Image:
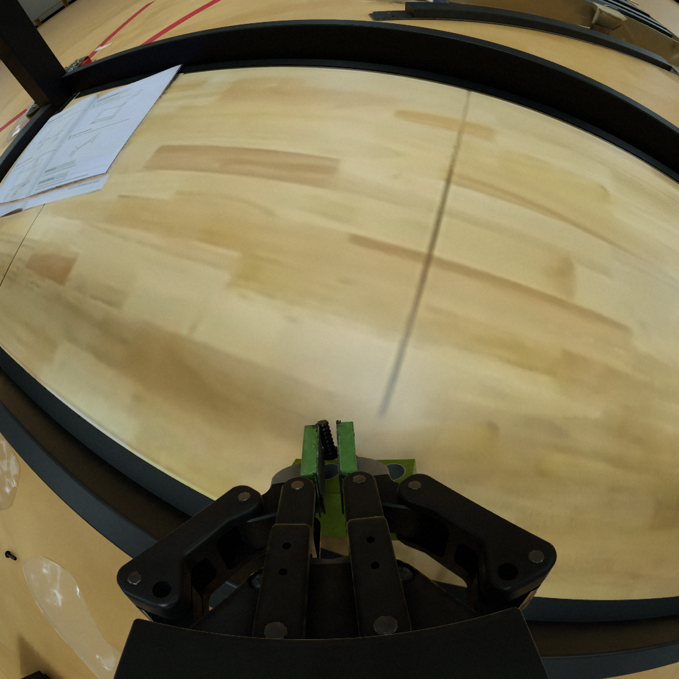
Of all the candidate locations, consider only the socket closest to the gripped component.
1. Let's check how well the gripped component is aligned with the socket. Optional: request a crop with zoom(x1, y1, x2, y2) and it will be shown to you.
zoom(280, 410, 380, 510)
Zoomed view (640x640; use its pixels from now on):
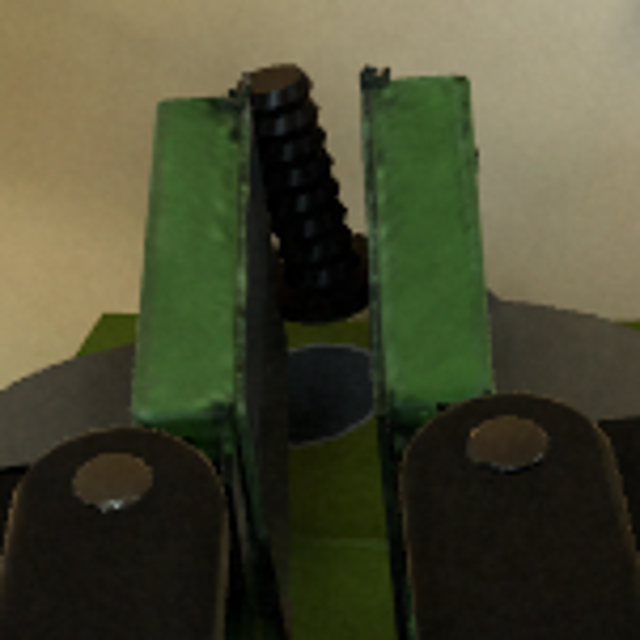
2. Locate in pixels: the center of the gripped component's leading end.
x=332, y=307
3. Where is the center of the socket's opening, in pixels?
x=307, y=393
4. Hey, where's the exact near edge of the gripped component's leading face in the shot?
x=341, y=335
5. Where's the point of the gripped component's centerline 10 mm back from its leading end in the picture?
x=300, y=192
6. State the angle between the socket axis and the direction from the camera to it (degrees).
53.9
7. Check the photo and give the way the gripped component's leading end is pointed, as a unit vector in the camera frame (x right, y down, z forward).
[0.23, 0.96, 0.15]
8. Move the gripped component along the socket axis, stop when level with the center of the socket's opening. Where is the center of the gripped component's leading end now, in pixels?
x=363, y=421
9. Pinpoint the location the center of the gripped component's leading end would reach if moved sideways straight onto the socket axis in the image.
x=276, y=280
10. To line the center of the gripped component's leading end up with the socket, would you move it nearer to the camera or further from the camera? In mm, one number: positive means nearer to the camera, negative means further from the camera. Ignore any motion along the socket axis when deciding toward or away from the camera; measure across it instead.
-5.5
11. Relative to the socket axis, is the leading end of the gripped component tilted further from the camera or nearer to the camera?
nearer
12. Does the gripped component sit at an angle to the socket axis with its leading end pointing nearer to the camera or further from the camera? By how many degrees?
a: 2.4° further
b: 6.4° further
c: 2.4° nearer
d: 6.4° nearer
d
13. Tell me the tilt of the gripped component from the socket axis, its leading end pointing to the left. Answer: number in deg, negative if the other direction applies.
-0.7
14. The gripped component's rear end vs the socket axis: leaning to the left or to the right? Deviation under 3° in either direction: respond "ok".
ok
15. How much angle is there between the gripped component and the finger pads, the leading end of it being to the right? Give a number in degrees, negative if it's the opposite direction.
+9.4
